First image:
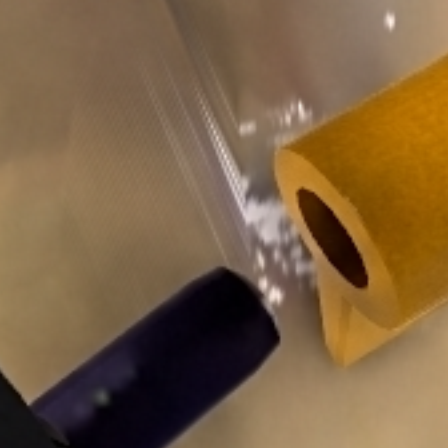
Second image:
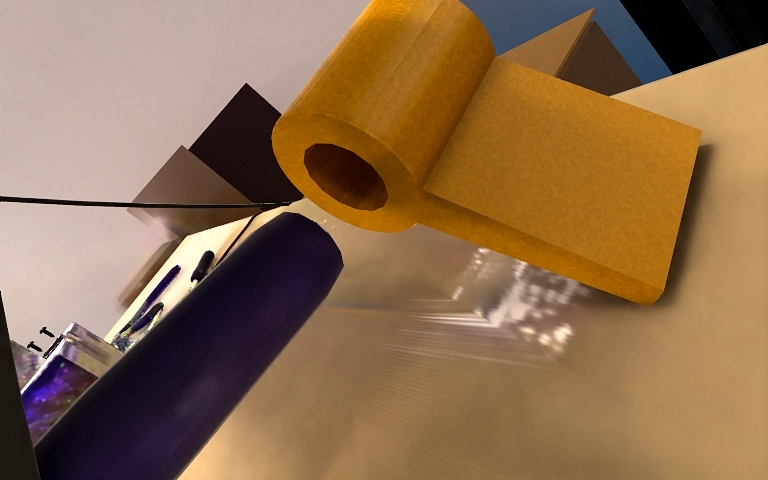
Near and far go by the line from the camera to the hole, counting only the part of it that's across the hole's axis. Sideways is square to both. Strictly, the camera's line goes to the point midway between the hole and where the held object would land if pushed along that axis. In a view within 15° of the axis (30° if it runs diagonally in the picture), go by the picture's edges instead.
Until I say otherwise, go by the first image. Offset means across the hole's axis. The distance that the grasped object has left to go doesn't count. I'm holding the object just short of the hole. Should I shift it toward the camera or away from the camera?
I should shift it toward the camera.

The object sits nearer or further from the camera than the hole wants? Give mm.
Further, 1.4 mm.

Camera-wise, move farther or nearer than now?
Nearer

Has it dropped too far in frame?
Yes

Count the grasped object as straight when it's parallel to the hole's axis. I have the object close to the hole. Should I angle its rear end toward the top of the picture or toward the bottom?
Top

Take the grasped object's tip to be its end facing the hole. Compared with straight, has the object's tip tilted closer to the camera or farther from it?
Farther from the camera.

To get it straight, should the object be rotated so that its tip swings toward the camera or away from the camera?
Toward the camera
